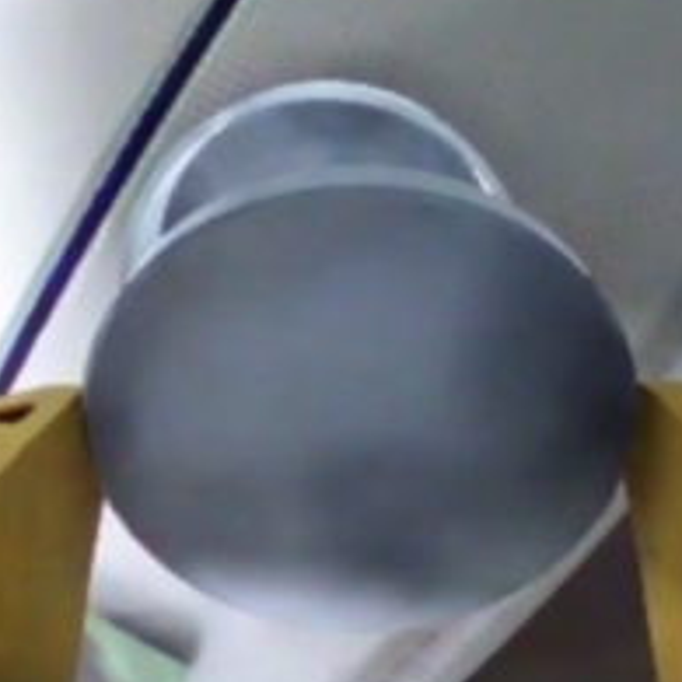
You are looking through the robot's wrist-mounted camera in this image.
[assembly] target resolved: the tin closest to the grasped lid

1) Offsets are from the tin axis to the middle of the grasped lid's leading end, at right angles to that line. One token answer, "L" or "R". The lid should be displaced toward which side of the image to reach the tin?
L
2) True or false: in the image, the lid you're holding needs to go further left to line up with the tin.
True
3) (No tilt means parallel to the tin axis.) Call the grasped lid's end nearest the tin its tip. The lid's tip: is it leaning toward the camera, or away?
toward
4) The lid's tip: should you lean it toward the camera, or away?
away
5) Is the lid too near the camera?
No
